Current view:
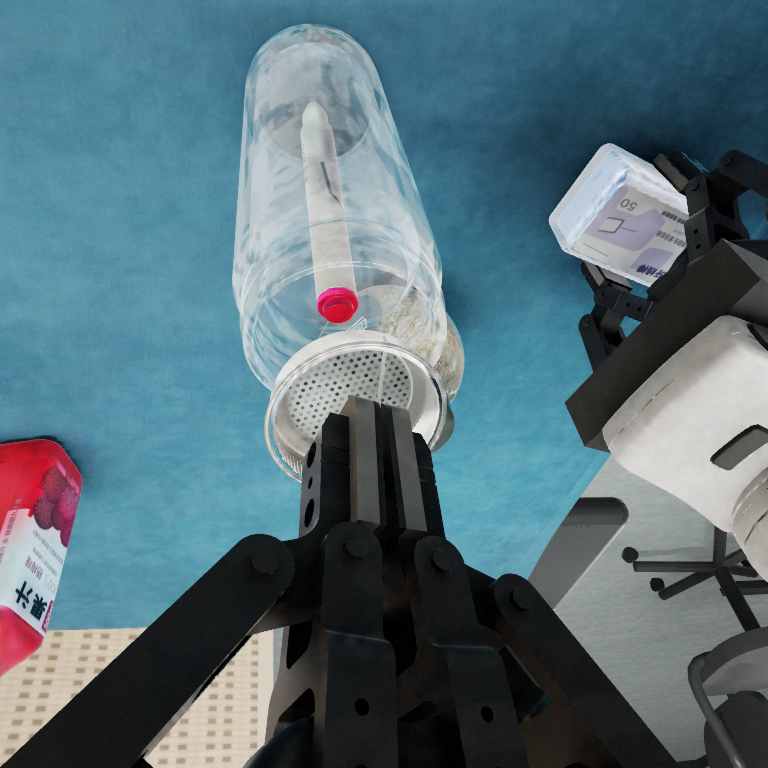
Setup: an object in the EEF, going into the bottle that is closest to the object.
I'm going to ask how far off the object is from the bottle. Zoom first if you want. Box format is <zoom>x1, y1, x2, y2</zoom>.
<zoom>170, 160, 490, 480</zoom>
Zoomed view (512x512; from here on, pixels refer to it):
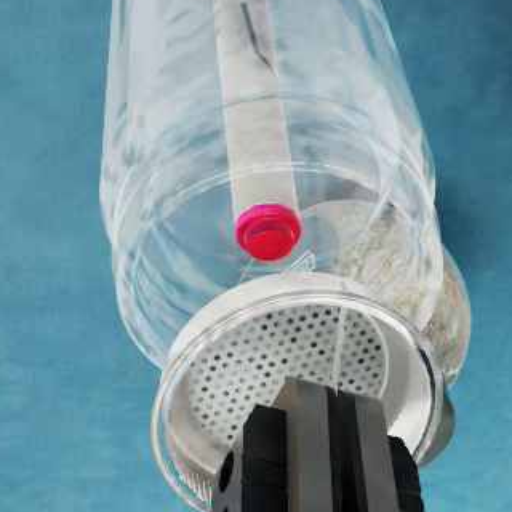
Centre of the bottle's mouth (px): (283, 295)
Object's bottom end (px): (287, 377)
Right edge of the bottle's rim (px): (429, 276)
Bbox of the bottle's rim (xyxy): [132, 172, 429, 393]
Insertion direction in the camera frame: [-0.13, -0.71, 0.69]
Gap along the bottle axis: 9.9 mm
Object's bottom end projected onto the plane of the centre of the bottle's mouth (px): (282, 339)
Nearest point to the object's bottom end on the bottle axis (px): (288, 332)
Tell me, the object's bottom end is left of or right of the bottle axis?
Left
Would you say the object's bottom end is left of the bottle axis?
Yes
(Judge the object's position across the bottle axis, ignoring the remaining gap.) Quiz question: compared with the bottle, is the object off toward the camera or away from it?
Away from it
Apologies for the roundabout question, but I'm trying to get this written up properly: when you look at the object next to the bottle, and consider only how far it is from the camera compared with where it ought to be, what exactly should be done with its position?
Move it closer to the camera
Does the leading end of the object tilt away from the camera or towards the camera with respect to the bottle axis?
Away
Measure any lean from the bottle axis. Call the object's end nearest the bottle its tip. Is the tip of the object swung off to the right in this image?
No.
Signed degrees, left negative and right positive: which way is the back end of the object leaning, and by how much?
+7°
